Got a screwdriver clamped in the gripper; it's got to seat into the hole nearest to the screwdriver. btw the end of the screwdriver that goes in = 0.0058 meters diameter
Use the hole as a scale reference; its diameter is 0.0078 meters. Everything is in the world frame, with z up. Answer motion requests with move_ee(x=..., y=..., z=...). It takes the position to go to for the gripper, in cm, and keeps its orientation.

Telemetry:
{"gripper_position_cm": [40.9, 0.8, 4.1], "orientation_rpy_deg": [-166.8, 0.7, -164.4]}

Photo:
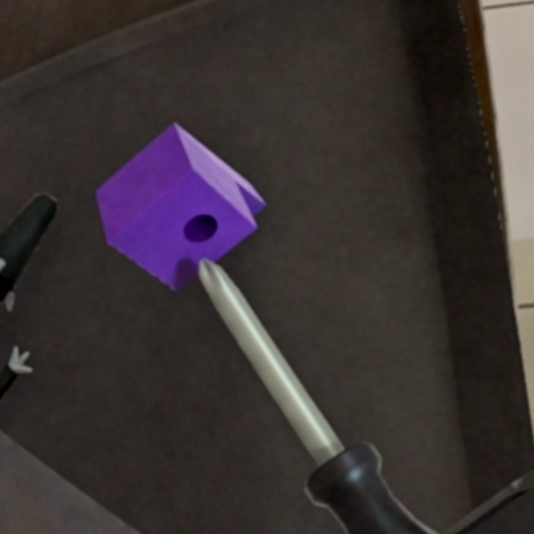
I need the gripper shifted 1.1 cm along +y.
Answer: move_ee(x=40.9, y=1.9, z=4.1)

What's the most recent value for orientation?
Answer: [-166.8, 0.7, -164.4]
